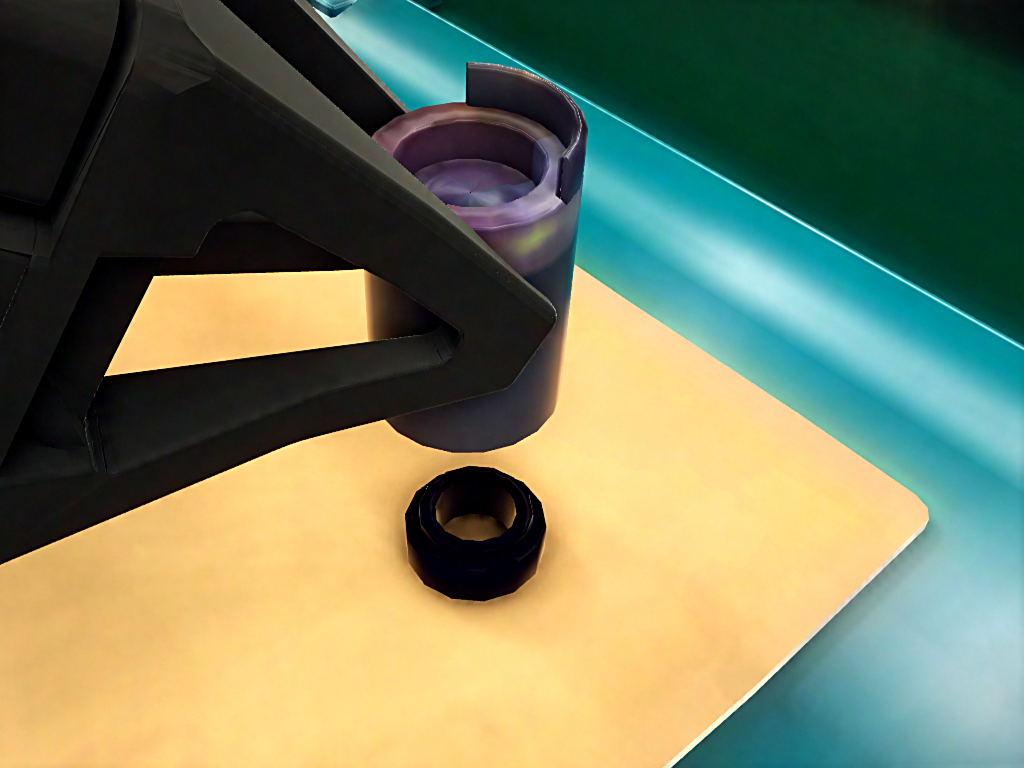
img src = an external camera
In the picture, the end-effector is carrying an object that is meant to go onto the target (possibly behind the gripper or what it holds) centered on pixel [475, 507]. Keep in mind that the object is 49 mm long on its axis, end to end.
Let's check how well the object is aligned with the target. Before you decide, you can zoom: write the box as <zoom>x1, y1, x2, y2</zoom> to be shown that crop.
<zoom>210, 120, 840, 750</zoom>
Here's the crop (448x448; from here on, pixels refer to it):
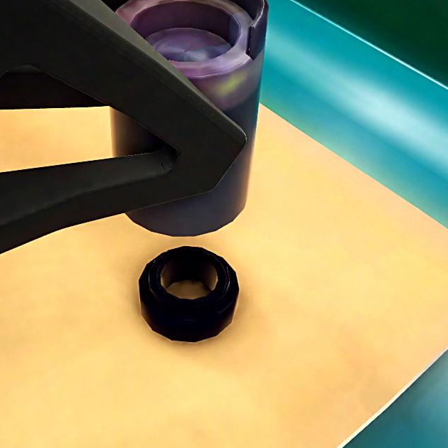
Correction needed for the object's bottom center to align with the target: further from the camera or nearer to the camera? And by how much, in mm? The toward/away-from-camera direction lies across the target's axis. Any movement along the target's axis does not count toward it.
Nearer, 3.2 mm
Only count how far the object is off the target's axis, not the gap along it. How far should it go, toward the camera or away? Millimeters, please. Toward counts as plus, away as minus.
+3.2 mm
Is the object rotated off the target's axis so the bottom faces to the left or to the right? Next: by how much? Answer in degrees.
Left, 0.5 degrees
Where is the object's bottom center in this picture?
(181, 188)
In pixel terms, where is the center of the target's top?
(188, 275)
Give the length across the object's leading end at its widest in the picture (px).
134 px
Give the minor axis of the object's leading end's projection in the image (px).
95 px
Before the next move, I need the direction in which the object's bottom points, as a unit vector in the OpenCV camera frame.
[-0.04, 0.71, 0.71]
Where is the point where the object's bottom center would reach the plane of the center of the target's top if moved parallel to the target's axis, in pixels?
(181, 265)
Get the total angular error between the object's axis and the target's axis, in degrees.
1.0 degrees
